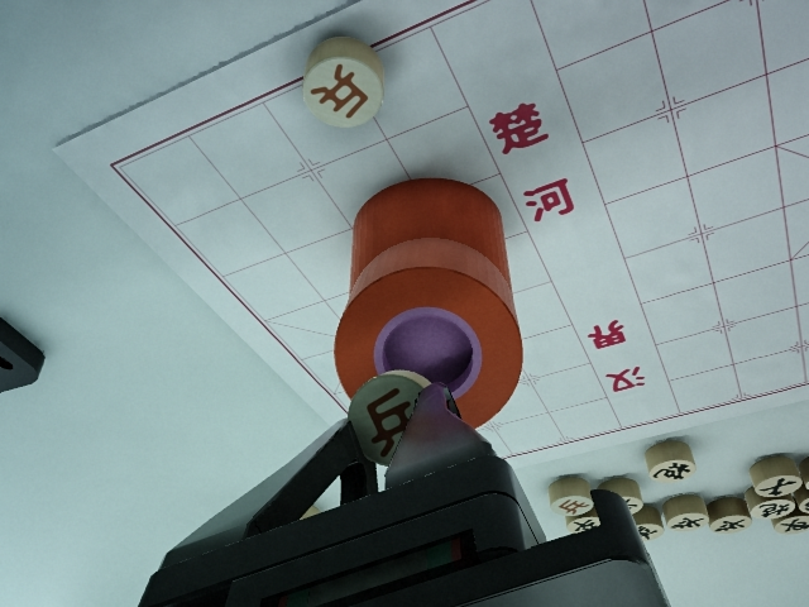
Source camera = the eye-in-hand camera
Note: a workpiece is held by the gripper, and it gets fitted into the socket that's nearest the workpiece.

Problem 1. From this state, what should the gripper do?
Tilt the workpiece's tail end 10 degrees right and 19 degrees farther from the camera, pivoting on its leading end. Move the workpiece 6 mm right and 8 mm closer to the camera. Then push it straight in.
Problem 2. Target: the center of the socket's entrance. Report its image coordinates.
(427, 357)
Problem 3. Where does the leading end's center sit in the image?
(401, 413)
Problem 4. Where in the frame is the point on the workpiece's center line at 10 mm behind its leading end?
(394, 419)
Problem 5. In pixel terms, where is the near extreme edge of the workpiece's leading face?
(409, 370)
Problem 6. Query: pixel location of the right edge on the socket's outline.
(473, 363)
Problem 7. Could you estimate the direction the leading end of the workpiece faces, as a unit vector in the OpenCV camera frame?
[0.20, 0.00, 0.98]
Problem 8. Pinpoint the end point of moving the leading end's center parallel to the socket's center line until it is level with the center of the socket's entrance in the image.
(406, 380)
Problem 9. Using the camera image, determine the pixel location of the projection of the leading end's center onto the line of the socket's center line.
(424, 389)
